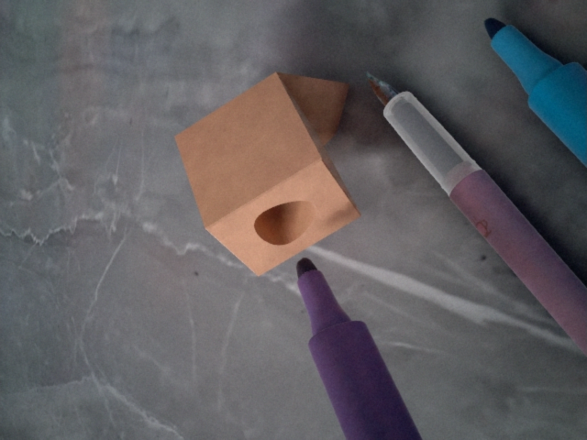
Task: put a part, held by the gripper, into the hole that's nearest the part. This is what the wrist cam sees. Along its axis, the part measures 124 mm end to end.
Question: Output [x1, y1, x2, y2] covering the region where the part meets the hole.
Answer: [160, 110, 490, 440]
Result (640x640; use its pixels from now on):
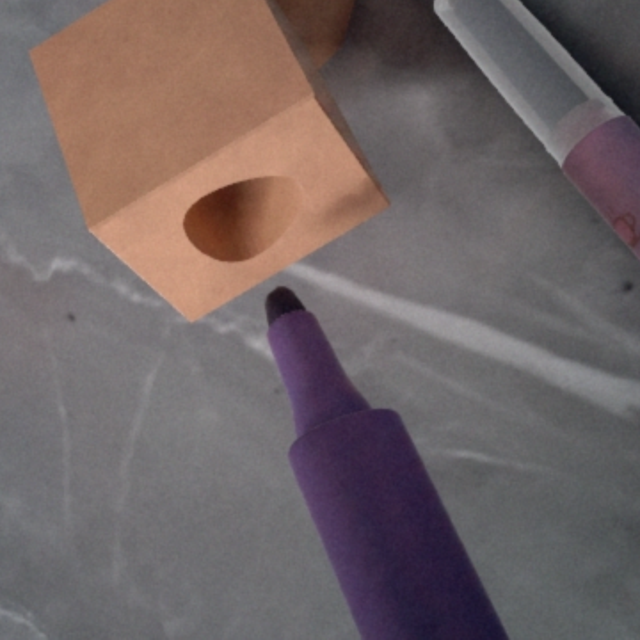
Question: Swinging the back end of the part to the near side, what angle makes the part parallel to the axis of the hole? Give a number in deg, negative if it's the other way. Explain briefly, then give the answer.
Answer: Leading end at (275, 286)
50 mm back along its center line: (420, 611)
If it were straight, that would be at (419, 612)
The difference has a component of 0.1 px to the far side
At about 3.04 px/mm, that's 0.1 / 3.04 = 0.0 mm
Its back end leans asin(0.0 / 50) = 0° that way
Answer: 0
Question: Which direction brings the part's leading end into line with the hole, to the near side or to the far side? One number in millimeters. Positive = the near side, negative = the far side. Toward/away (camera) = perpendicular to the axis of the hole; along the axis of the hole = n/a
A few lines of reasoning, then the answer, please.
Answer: Leading end at (275, 286), hole at (244, 218)
Gap along the axis ≈ 9.2 mm
Pushed straight in, it lands at (254, 238)
Its miss has a component of 22.6 px to the far side
Scale that way ≈ 4.27 px/mm
Offset = 22.6 / 4.27 = 5.3 mm
Answer: 5.3
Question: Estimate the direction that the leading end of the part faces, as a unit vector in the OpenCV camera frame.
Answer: [-0.33, -0.72, 0.62]
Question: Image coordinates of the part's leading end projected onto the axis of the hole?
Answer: (265, 267)
